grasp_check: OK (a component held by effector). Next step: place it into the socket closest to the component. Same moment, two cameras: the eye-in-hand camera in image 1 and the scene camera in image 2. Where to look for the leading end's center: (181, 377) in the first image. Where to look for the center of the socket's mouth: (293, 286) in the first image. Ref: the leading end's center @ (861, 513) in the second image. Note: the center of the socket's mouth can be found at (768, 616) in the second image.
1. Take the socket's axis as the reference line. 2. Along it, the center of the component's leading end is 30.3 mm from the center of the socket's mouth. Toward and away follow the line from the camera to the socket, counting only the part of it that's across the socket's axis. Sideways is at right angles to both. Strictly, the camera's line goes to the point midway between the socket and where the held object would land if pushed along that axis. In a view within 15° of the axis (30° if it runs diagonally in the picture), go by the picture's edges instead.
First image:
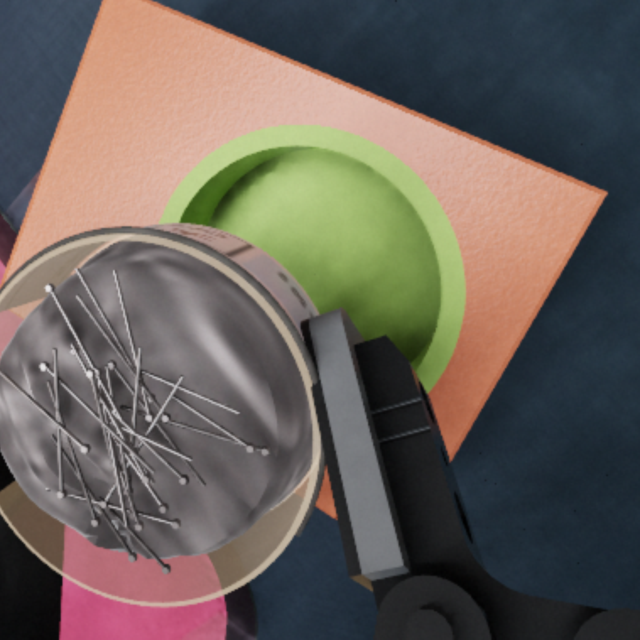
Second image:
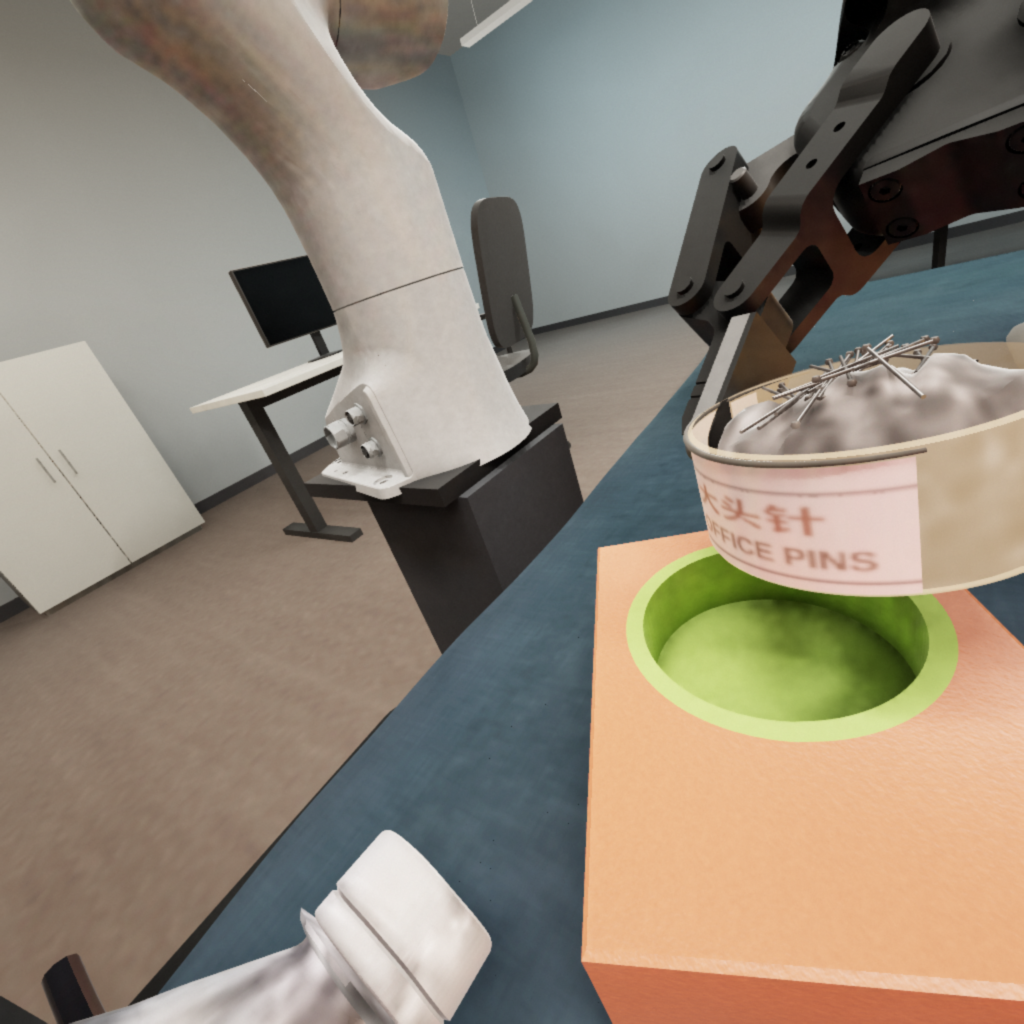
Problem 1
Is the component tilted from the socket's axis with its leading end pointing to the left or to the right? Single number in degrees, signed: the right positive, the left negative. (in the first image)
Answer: -6
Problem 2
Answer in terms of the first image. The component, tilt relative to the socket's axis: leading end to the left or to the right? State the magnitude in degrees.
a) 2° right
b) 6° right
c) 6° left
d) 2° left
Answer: c
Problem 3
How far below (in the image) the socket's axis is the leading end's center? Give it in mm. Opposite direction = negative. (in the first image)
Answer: +13
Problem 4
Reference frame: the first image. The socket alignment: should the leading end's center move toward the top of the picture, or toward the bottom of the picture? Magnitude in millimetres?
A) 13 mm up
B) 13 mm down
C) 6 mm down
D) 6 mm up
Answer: A
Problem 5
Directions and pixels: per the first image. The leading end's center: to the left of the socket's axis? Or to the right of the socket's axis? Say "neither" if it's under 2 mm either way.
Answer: Left
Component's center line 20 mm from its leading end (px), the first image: (140, 412)
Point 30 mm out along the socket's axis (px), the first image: (249, 312)
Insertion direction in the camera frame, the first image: [0.38, -0.08, 0.92]
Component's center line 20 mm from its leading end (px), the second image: (852, 419)
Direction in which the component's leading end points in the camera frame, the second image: [0.32, 0.88, 0.34]
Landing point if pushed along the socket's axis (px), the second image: (860, 626)
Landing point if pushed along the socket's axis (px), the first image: (236, 341)
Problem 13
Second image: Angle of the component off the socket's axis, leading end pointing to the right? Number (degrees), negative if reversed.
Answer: +4
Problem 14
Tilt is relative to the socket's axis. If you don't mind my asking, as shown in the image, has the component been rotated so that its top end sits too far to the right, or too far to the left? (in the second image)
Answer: Its top end sits 4° too far to the left.
